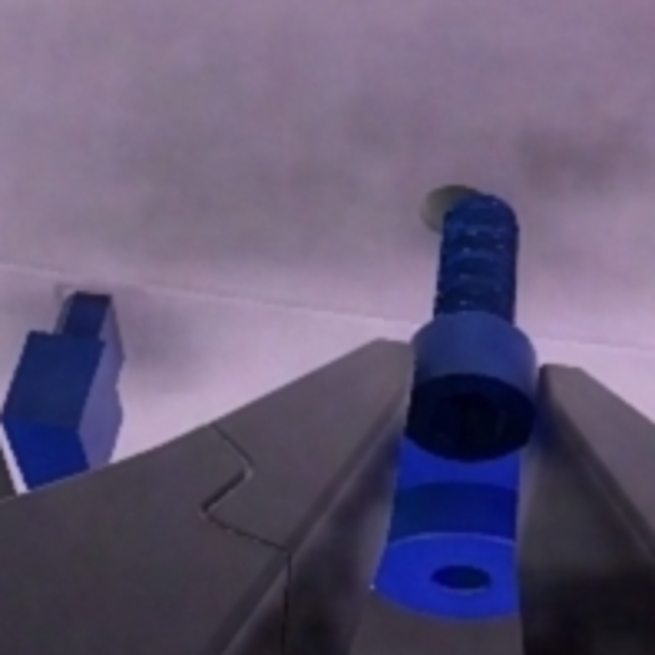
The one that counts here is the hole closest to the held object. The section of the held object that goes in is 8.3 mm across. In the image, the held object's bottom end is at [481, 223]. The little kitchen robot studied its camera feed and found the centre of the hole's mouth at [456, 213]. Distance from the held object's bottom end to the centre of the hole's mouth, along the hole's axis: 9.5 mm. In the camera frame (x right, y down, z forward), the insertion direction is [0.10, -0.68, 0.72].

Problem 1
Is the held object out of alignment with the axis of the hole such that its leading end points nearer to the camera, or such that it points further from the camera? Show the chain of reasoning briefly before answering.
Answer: If it were straight, the held object would be seen about 47° from end-on
It's seen about 39° from end-on
Its back end leans 47 - 39 = 8° nearer to the camera, so its leading end points further from the camera
So: further
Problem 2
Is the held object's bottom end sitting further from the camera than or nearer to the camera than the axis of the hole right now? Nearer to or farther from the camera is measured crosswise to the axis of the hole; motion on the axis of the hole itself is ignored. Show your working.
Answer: Leading end at [481, 223], hole at [456, 213]
Gap along the axis ≈ 9.5 mm
Pushed straight in, it lands at [484, 162]
Its miss has a component of 51.8 px nearer to the camera
Scale that way ≈ 5.99 px/mm
Offset = 51.8 / 5.99 = 8.6 mm
So: nearer
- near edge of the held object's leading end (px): [483, 193]
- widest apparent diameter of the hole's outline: 75 px
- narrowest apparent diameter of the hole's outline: 51 px
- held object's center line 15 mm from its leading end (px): [476, 318]
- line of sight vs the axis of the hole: 46 degrees
